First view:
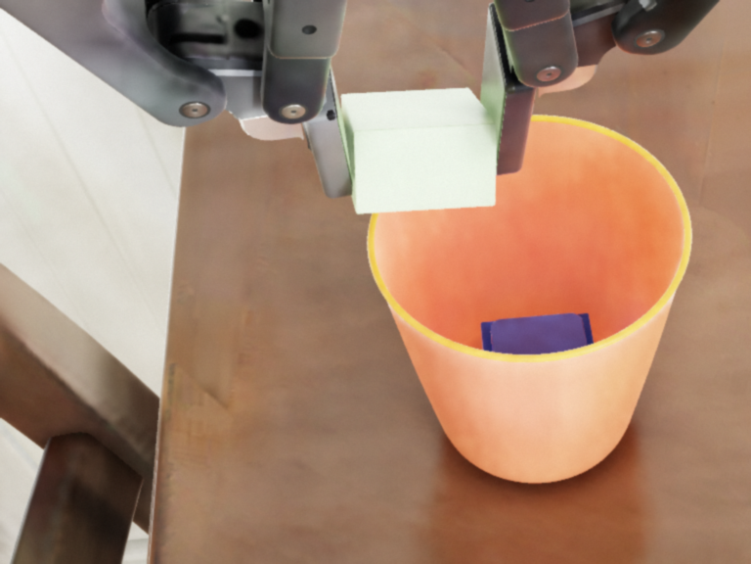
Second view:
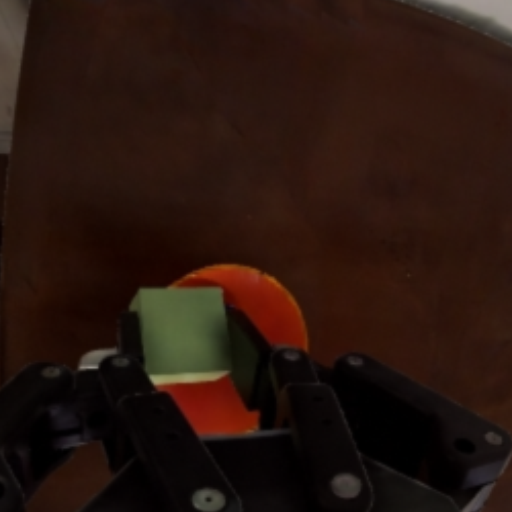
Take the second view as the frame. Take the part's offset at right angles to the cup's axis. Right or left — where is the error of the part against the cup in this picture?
Left
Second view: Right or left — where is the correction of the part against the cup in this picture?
Right
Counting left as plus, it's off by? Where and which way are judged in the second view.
24.2 mm
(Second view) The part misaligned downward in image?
No
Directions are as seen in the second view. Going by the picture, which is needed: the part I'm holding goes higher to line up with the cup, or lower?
lower
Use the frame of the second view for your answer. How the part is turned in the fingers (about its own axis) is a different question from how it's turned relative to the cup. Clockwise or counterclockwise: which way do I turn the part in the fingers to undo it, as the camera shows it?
clockwise
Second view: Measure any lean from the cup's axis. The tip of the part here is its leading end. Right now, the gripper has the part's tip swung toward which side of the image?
Left
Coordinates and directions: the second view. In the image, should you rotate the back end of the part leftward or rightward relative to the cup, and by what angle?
Leftward, 9°
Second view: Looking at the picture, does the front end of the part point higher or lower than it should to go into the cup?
lower
